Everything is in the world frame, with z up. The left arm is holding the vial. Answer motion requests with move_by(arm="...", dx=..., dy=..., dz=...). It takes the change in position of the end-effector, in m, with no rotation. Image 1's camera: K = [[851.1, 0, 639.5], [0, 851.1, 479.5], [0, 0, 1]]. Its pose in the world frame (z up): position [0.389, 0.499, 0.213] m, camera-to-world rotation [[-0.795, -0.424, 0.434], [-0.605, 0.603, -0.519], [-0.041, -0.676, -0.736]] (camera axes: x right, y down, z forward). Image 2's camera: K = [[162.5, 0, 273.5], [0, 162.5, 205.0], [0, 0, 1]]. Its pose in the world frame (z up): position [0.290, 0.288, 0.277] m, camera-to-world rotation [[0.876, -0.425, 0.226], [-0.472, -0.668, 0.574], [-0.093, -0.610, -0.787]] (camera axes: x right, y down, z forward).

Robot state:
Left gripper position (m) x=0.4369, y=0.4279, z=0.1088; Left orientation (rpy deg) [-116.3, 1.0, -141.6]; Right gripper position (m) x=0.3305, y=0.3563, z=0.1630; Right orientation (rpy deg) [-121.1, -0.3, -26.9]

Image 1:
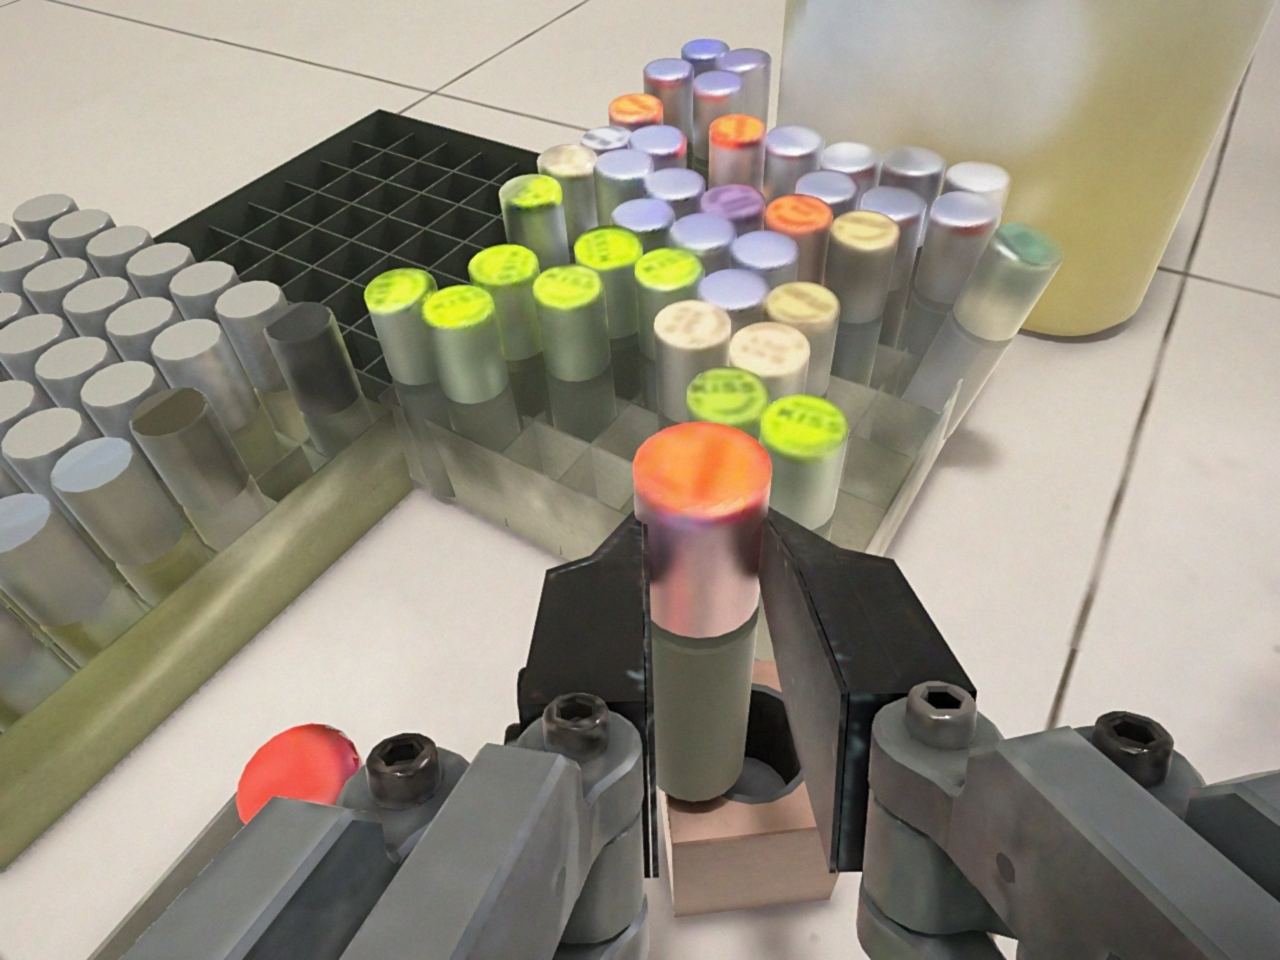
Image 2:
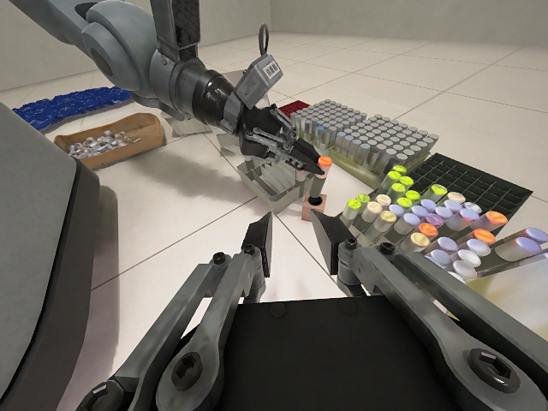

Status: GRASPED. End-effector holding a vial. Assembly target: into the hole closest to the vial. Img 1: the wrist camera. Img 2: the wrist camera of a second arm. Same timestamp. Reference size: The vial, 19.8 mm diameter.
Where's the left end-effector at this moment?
x=0.4369, y=0.4279, z=0.1088
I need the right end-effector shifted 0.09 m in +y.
move_by(arm="right", dx=0.0000, dy=0.0900, dz=0.0000)
